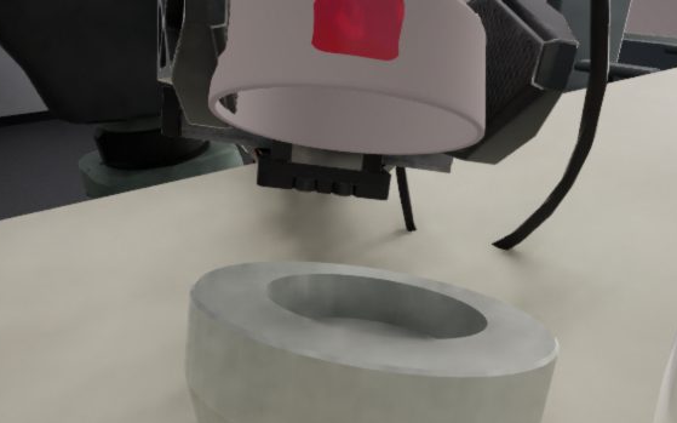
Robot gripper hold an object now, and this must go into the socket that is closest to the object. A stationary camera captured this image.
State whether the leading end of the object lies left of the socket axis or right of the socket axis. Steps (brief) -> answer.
Leading end at (347, 128), socket at (376, 300)
Gap along the axis ≈ 28.8 mm
Pushed straight in, it lands at (322, 311)
Its miss has a component of 51.4 px left
Scale that way ≈ 5.72 px/mm
Offset = 51.4 / 5.72 = 9.0 mm
So: left

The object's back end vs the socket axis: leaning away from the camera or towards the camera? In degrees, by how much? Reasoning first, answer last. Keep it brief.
Leading end at (347, 128)
10 mm back along its center line: (353, 60)
If it were straight, that would be at (357, 58)
The difference has a component of 2.1 px away from the camera
At about 1.44 px/mm, that's 2.1 / 1.44 = 1.5 mm
Its back end leans asin(1.5 / 10) = 9° that way, so its leading end points towards the camera
So: away, 9 deg

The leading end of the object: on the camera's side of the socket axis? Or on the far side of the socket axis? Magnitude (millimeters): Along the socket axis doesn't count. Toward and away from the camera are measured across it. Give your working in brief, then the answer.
Leading end at (347, 128), socket at (376, 300)
Gap along the axis ≈ 28.8 mm
Pushed straight in, it lands at (322, 311)
Its miss has a component of 18.3 px towards the camera
Scale that way ≈ 1.48 px/mm
Offset = 18.3 / 1.48 = 12.4 mm
So: camera's side, 12.4 mm

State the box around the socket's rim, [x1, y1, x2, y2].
[264, 273, 487, 339]

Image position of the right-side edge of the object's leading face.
(480, 141)

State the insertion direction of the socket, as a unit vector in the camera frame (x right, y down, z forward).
[-0.15, 0.96, 0.23]

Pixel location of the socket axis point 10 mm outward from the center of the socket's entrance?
(385, 248)

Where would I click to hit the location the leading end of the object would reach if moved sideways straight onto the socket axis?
(402, 142)

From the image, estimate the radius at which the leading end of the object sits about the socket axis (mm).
15.3 mm
